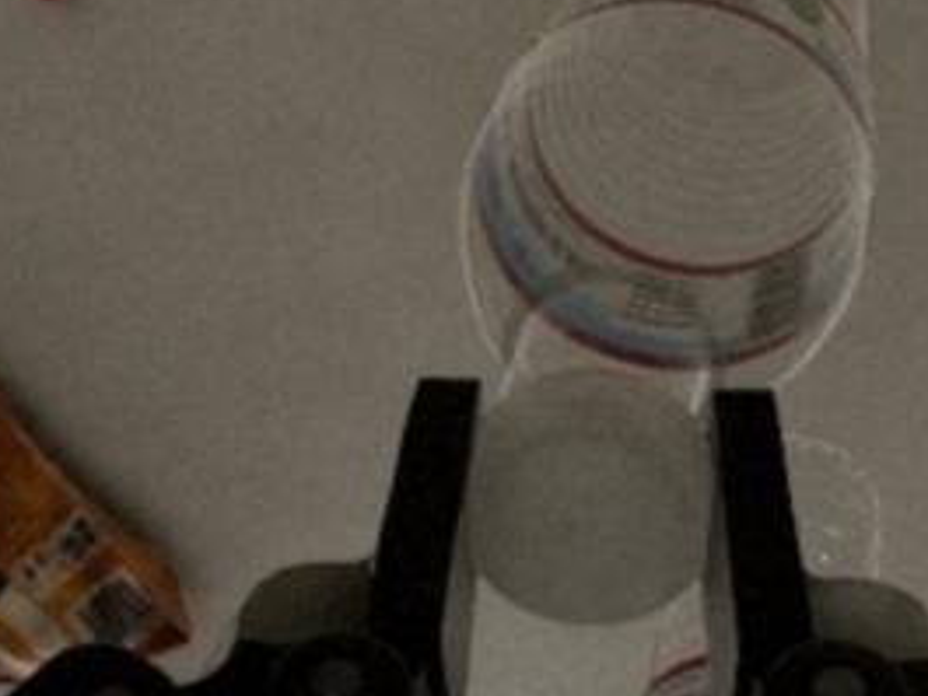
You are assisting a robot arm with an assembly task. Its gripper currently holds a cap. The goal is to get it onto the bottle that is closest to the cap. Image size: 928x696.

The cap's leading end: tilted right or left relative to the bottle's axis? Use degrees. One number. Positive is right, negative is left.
-7
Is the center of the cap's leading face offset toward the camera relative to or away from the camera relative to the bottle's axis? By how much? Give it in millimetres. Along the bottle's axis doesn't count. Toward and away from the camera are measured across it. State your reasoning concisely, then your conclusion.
Leading end at (590, 479), bottle at (595, 414)
Gap along the axis ≈ 4.5 mm
Pushed straight on, it lands at (597, 455)
Its miss has a component of 38.5 px away from the camera
Scale that way ≈ 6.67 px/mm
Offset = 38.5 / 6.67 = 5.8 mm
Answer: 5.8 mm away
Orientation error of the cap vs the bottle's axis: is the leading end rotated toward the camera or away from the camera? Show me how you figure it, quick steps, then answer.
Leading end at (590, 479)
10 mm back along its center line: (590, 521)
If it were straight, that would be at (572, 536)
The difference has a component of 17.0 px toward the camera
At about 6.7 px/mm, that's 17.0 / 6.7 = 2.5 mm
Its rear end leans asin(2.5 / 10) = 14° that way, so its leading end points away from the camera
Answer: away
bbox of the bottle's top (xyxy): [500, 332, 693, 489]
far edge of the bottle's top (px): (573, 484)
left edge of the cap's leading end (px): (468, 447)
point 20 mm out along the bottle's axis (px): (558, 528)
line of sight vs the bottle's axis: 38°
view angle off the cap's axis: 27°
